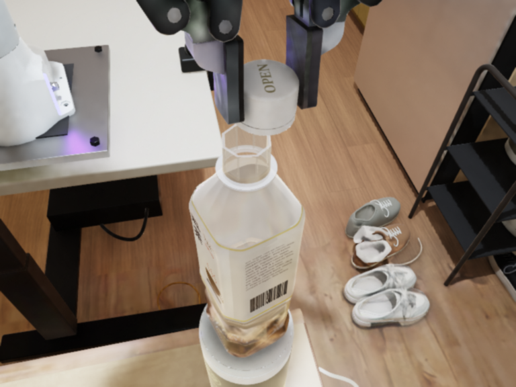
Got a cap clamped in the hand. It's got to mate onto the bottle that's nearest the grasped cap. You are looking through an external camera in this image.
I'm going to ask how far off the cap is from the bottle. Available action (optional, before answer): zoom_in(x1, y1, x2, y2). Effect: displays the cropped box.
zoom_in(190, 70, 310, 190)
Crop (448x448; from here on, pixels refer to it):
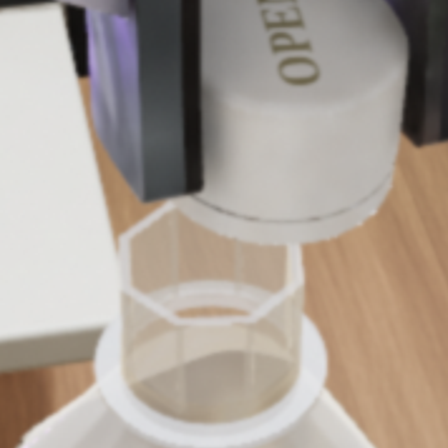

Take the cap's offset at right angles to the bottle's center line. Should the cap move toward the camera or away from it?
toward

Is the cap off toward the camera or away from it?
away

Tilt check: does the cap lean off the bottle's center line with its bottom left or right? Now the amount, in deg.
3° left

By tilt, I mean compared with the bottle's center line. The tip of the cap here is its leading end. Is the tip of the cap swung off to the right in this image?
No.

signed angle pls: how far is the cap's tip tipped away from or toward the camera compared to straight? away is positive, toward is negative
+3°

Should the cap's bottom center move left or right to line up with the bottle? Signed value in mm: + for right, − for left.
-8

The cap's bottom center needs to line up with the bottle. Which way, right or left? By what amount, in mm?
8 mm left
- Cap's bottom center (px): (273, 161)
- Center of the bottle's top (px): (211, 259)
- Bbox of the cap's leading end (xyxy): [152, 82, 392, 247]
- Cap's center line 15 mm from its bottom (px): (282, 69)
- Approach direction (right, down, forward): [-0.02, 0.64, 0.77]
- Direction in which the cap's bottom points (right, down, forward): [-0.06, 0.60, 0.79]
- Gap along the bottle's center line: 11 mm
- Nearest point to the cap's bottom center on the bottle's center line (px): (210, 193)
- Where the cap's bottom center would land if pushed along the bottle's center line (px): (271, 227)
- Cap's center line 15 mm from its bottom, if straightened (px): (276, 66)
